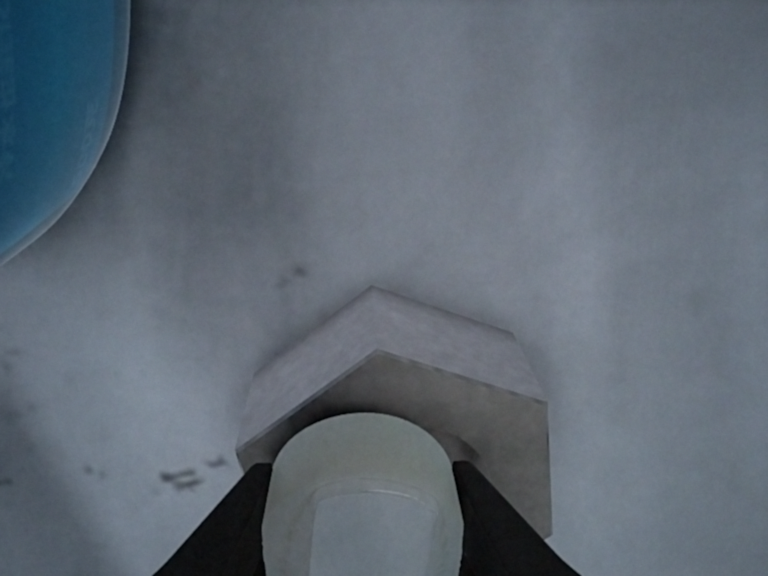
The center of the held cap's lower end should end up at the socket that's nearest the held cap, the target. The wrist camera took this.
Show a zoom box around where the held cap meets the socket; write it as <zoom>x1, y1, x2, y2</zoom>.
<zoom>160, 106, 630, 576</zoom>
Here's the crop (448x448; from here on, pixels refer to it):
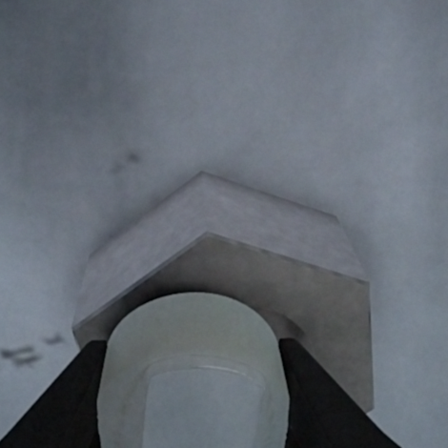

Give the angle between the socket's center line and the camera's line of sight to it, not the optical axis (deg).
44°

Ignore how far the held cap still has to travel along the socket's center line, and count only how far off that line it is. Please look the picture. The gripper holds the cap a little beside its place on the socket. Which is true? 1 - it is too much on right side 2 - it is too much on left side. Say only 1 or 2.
2

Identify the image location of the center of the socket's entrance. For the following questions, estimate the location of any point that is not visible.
[231, 372]

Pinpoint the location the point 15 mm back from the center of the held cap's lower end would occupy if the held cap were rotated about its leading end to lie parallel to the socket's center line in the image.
[194, 429]

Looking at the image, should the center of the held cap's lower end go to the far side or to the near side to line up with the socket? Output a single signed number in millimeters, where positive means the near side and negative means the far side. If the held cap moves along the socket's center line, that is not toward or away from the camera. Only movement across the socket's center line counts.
-8

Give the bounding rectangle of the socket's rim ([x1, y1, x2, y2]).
[146, 303, 316, 434]

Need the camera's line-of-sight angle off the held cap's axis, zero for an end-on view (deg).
45°

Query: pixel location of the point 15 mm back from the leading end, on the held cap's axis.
[193, 431]

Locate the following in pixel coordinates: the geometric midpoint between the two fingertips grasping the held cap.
[193, 365]

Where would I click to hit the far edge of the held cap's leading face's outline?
[198, 422]

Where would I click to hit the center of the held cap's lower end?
[192, 361]

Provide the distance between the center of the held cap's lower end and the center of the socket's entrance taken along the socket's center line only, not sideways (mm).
5 mm

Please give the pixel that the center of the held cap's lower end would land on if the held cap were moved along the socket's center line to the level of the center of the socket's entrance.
[192, 342]

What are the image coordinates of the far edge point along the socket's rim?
[235, 433]

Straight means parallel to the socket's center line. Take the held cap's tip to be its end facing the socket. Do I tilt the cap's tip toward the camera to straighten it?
No.

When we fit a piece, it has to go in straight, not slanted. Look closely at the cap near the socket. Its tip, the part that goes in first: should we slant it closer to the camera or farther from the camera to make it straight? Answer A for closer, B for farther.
B

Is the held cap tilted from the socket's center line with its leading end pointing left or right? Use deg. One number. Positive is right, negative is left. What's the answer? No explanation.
1

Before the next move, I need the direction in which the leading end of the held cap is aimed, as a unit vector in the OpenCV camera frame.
[-0.04, -0.45, 0.89]
